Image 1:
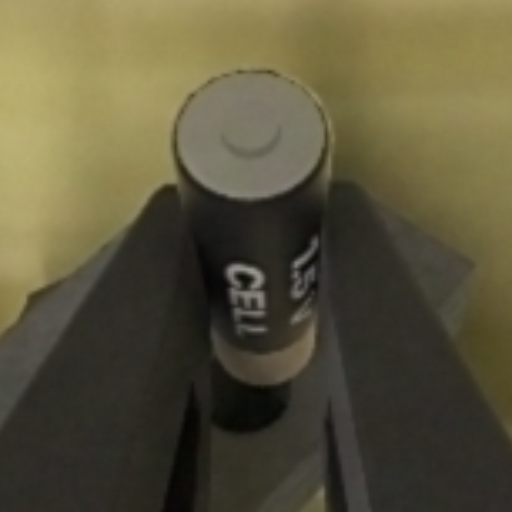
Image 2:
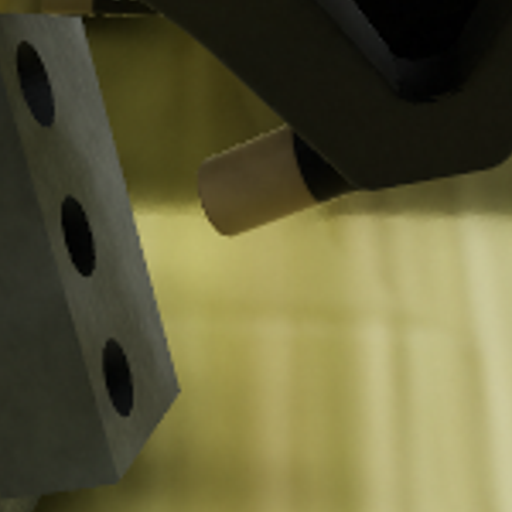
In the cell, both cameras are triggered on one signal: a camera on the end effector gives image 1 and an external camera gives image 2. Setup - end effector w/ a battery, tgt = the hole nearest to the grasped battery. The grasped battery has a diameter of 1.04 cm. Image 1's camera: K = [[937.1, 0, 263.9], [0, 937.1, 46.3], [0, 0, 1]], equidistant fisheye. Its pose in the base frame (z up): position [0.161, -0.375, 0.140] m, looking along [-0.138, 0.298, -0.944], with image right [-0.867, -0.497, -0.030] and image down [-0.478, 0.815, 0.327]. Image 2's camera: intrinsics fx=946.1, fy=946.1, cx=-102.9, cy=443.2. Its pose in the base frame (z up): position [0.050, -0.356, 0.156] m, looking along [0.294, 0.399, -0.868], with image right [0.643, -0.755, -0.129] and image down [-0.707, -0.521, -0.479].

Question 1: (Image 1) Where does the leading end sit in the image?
(264, 339)

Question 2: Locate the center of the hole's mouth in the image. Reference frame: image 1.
(243, 390)

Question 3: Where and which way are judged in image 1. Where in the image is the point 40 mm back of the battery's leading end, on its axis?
(252, 158)

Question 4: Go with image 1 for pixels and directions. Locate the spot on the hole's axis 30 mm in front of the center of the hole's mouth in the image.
(219, 263)

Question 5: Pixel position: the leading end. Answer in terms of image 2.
(214, 200)

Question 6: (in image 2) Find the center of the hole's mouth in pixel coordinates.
(78, 236)

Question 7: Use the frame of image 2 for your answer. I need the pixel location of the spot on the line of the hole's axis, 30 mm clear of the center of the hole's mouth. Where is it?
(300, 171)

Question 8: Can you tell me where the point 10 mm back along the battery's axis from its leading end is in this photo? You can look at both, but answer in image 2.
(292, 169)

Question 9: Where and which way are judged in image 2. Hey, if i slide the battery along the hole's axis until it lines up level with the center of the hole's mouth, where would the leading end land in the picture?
(67, 242)

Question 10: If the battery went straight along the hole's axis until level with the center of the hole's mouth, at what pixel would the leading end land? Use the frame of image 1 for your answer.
(274, 413)

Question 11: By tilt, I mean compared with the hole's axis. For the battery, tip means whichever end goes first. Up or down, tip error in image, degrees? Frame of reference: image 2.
Down 5°

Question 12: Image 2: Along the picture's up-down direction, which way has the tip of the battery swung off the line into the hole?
Downward

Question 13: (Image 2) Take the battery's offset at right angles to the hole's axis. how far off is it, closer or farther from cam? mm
closer, 5 mm

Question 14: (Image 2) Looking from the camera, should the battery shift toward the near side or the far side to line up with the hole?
Far side

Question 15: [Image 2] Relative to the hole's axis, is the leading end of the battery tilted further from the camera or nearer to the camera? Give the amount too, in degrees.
Further, 9°
